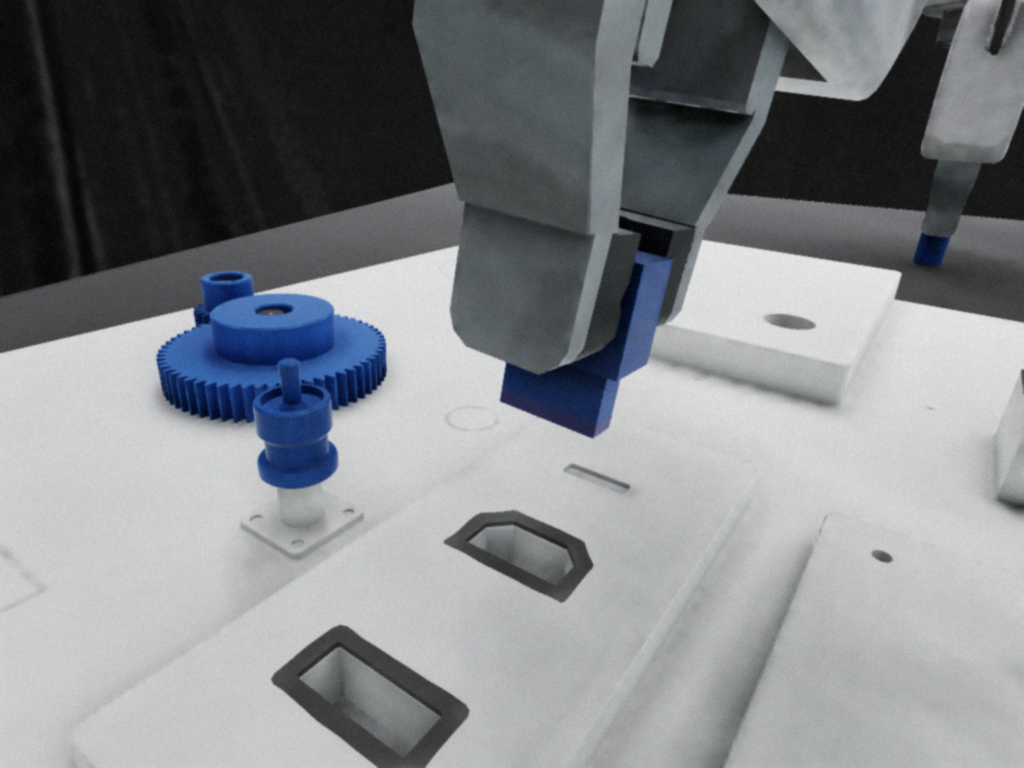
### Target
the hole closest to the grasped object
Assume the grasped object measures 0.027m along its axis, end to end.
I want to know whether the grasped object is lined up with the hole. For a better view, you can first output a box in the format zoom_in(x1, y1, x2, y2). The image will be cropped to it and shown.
zoom_in(420, 310, 760, 650)
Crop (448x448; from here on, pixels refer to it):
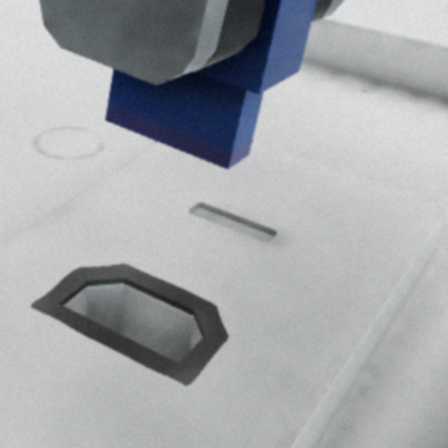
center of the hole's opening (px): (137, 312)
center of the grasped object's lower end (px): (179, 135)
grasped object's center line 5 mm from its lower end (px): (187, 97)
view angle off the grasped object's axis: 67°
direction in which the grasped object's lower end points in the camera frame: [-0.16, 0.92, 0.35]
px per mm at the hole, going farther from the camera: 4.9
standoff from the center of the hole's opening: 0.0251 m
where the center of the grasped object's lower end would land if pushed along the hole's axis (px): (165, 303)
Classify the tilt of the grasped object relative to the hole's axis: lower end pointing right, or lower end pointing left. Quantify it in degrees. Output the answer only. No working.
left, 6°
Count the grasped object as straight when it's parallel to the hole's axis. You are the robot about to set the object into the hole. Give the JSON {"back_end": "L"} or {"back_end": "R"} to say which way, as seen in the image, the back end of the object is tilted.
{"back_end": "R"}
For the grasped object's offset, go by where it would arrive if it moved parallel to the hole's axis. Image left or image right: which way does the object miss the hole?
Image right
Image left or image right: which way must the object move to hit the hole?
Image left
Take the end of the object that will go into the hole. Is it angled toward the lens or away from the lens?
Toward the lens
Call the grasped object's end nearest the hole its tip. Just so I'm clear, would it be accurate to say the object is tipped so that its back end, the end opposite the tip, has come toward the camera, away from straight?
No
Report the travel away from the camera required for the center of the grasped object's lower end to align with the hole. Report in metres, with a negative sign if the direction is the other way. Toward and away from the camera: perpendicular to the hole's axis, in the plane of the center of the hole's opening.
-0.0024
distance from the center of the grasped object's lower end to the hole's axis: 0.0043 m
